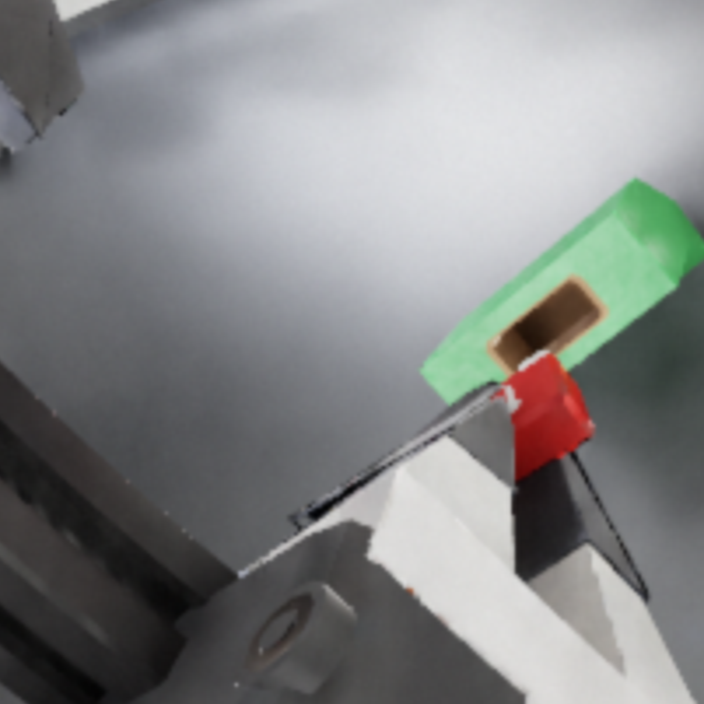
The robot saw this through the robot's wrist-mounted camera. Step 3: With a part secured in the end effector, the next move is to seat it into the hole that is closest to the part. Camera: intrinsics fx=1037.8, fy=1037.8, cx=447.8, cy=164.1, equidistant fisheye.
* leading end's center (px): (498, 378)
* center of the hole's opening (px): (545, 330)
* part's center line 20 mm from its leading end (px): (511, 442)
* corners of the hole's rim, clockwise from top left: (488, 344), (572, 277), (604, 315), (520, 380)
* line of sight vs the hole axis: 22°
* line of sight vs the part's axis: 25°
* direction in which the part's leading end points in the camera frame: [-0.04, -0.22, 0.97]
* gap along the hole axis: 40.6 mm
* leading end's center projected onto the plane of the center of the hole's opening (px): (552, 297)
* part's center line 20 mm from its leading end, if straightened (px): (461, 434)
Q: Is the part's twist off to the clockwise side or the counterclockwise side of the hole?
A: clockwise
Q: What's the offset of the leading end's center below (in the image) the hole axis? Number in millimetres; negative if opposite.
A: -6.5
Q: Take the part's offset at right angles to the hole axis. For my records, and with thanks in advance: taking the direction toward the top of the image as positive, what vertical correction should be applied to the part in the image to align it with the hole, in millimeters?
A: -6.5 mm
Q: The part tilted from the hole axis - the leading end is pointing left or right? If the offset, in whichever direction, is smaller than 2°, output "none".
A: left
